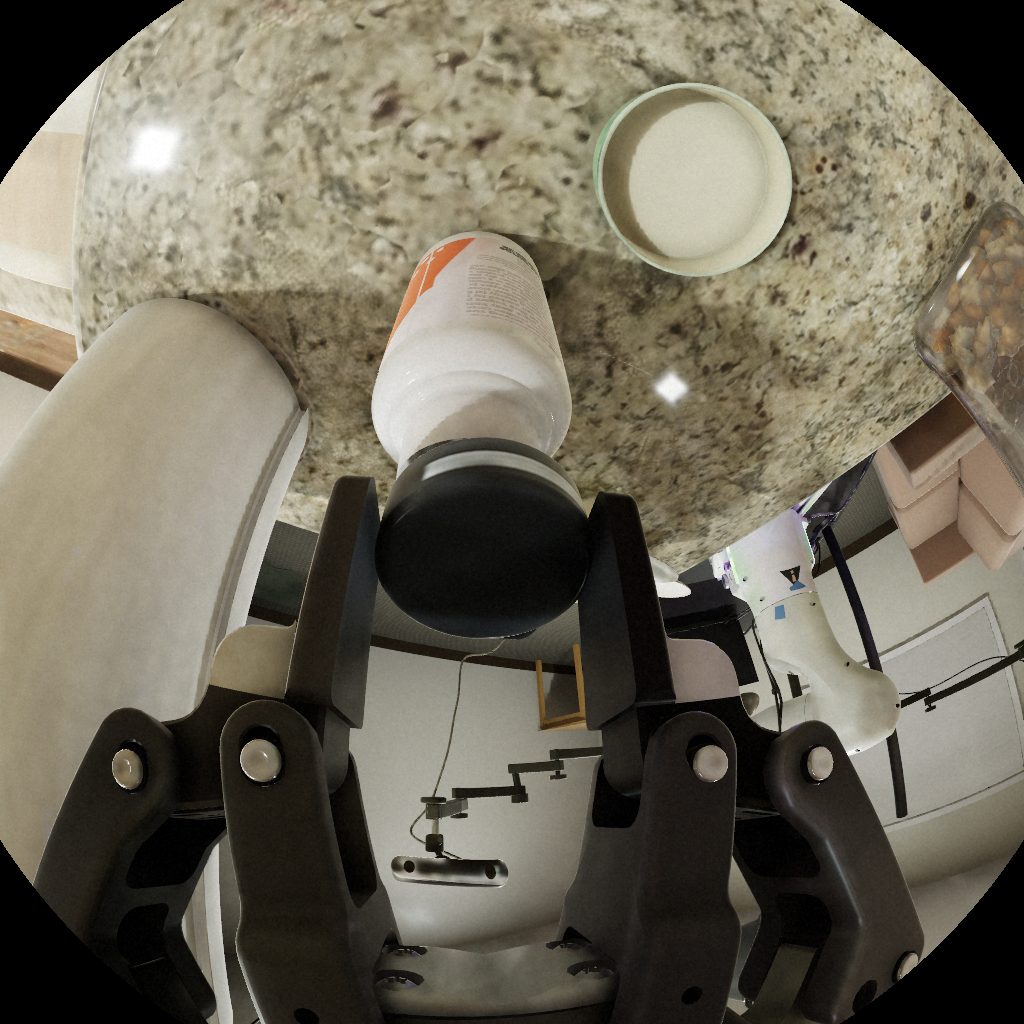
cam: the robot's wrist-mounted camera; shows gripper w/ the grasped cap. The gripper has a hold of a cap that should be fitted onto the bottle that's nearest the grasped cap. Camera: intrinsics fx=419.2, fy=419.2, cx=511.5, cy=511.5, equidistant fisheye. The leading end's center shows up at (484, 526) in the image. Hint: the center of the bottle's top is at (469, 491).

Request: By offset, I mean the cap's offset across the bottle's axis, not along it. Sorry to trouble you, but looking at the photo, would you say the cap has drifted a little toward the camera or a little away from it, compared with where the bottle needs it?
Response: away
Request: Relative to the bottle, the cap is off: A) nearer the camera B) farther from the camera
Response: B
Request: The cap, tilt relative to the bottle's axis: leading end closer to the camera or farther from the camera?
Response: Farther
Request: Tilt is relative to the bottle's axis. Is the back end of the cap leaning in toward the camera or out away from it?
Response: toward
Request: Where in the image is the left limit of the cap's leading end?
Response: (385, 526)
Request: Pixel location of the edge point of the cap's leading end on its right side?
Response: (581, 525)
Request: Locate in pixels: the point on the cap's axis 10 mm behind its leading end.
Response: (485, 559)
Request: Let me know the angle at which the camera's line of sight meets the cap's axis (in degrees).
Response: 38°
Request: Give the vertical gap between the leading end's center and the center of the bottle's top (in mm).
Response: 8.3 mm
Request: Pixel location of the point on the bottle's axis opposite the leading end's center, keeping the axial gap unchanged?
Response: (469, 524)
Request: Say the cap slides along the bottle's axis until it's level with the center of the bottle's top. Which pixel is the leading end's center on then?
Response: (483, 493)
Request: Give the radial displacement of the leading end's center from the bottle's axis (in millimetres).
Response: 3.1 mm
